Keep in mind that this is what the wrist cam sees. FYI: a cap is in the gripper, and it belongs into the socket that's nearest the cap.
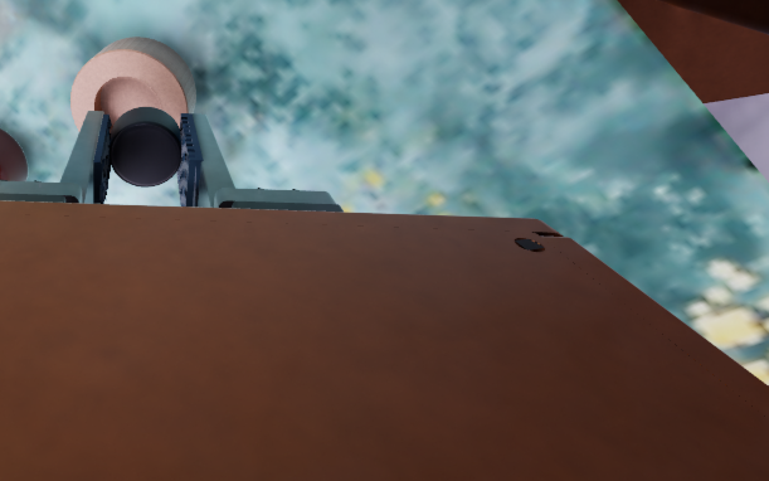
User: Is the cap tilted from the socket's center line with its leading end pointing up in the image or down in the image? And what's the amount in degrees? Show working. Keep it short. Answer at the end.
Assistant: Leading end at (145, 139)
10 mm back along its center line: (145, 151)
If it were straight, that would be at (138, 150)
The difference has a component of 0.3 px down in the image
At about 2.59 px/mm, that's 0.3 / 2.59 = 0.1 mm
Its back end leans asin(0.1 / 10) = 1° that way, so its leading end points up in the image
Answer: 1° up
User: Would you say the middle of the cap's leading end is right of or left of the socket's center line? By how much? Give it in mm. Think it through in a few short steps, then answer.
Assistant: Leading end at (145, 139), socket at (127, 110)
Gap along the axis ≈ 27.7 mm
Pushed straight in, it lands at (161, 112)
Its miss has a component of 34.6 px right
Scale that way ≈ 2.37 px/mm
Offset = 34.6 / 2.37 = 14.6 mm
Answer: 14.6 mm right
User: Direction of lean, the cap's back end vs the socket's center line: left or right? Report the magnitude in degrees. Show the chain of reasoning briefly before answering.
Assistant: Leading end at (145, 139)
10 mm back along its center line: (145, 151)
If it were straight, that would be at (138, 150)
The difference has a component of 6.6 px right
At about 2.81 px/mm, that's 6.6 / 2.81 = 2.3 mm
Its back end leans asin(2.3 / 10) = 13° that way, so its leading end points left
Answer: 13° right
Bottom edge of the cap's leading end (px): (145, 170)
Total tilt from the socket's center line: 14°
